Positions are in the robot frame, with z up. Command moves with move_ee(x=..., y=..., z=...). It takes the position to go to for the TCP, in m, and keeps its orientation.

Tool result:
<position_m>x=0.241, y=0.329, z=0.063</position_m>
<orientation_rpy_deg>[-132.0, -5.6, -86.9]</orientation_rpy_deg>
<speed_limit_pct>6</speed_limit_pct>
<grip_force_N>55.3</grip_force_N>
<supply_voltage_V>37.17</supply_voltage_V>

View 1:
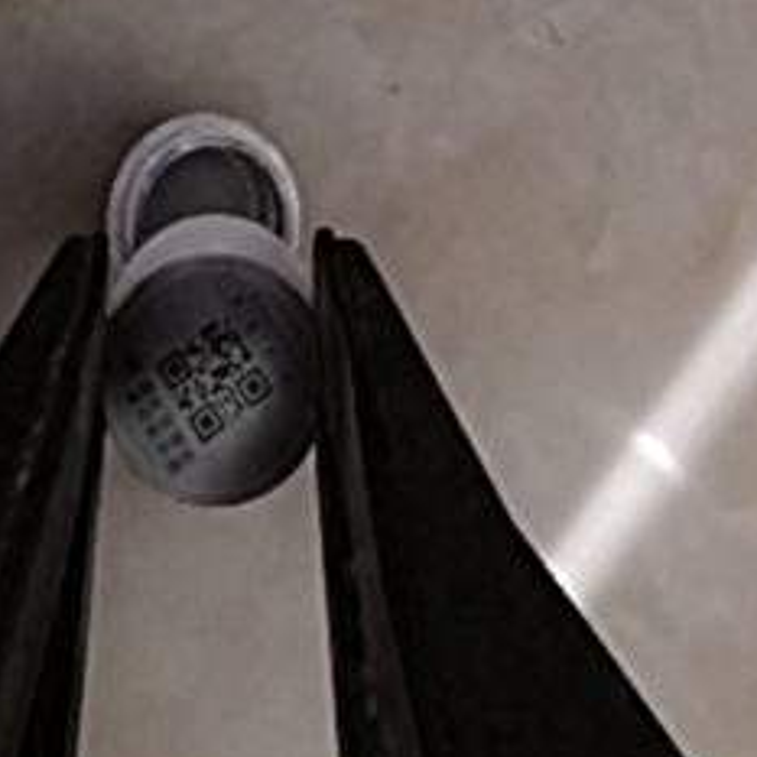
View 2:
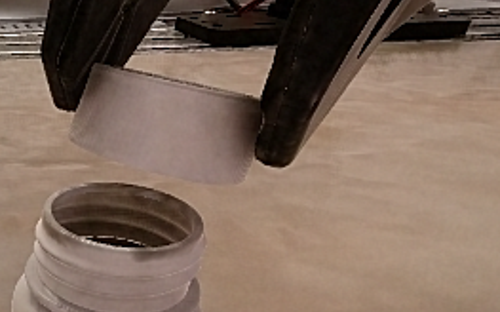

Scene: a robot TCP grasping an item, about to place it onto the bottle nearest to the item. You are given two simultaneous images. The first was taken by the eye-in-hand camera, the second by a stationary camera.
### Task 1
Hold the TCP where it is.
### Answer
move_ee(x=0.241, y=0.329, z=0.063)
